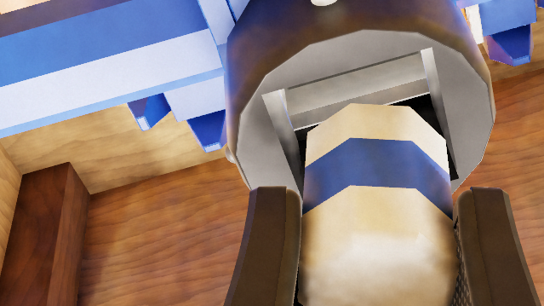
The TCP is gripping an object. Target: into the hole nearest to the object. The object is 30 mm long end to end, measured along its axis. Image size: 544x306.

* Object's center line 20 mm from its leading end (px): (376, 240)
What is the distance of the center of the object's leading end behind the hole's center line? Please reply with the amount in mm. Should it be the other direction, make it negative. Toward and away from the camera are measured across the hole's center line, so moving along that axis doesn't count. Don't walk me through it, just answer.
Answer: -1.6
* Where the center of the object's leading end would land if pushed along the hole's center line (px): (369, 131)
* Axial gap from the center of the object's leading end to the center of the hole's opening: 4.6 mm
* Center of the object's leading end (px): (374, 149)
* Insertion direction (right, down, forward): [-0.15, -0.63, 0.76]
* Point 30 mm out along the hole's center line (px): (400, 274)
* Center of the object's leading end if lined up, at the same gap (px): (371, 157)
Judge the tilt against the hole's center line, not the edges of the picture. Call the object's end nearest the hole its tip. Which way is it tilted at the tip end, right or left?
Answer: right
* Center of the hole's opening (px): (366, 139)
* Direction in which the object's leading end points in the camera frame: [0.00, -0.64, 0.76]
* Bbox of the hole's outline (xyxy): [260, 46, 459, 220]
